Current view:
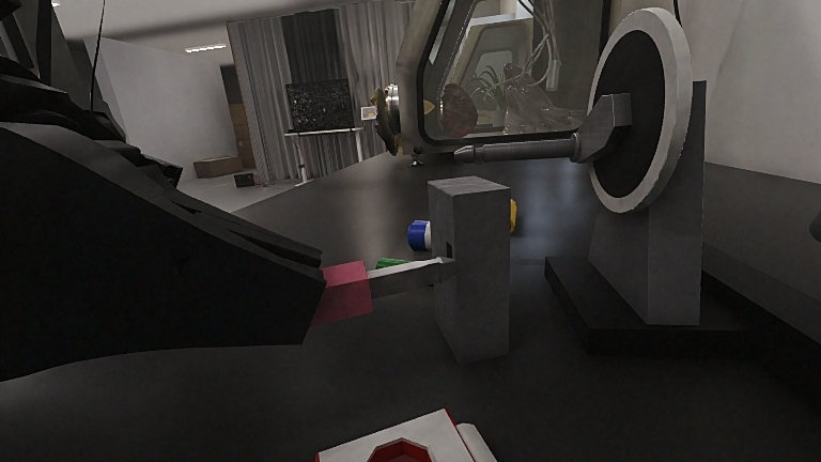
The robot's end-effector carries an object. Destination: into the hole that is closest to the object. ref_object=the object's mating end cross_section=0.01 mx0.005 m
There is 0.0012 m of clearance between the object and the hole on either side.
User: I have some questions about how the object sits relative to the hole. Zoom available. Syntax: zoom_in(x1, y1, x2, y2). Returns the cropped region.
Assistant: zoom_in(370, 210, 510, 350)
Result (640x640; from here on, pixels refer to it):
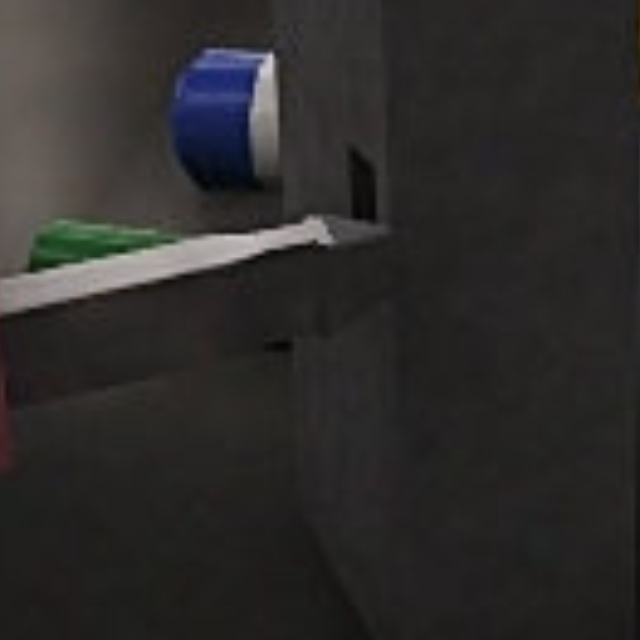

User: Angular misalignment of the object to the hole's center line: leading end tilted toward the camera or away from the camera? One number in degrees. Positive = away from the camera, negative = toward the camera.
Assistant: +2

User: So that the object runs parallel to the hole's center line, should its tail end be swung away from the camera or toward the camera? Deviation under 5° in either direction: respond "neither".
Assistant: neither

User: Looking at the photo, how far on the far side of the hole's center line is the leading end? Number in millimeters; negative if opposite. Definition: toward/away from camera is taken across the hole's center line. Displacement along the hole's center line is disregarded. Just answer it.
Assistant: -7.3

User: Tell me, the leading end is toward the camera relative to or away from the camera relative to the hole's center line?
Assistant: toward

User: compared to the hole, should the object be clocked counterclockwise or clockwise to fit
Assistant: counterclockwise

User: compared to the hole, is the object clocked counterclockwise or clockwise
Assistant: clockwise

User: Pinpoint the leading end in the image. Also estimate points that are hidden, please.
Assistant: (390, 261)

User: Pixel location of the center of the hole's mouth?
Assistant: (364, 216)

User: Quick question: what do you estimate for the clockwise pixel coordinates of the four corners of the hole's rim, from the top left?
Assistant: (348, 141), (374, 167), (380, 293), (354, 262)

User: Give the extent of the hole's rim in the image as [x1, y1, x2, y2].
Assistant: [348, 141, 380, 293]

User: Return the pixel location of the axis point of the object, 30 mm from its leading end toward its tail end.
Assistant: (54, 334)

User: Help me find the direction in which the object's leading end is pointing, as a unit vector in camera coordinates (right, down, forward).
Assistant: [0.96, -0.18, 0.23]

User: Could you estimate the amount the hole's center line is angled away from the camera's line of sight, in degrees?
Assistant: 73°

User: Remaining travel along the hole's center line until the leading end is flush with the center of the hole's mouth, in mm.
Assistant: 0.5 mm

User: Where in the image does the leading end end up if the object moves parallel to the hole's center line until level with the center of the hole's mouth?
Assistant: (396, 260)

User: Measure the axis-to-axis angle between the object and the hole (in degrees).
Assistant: 3°
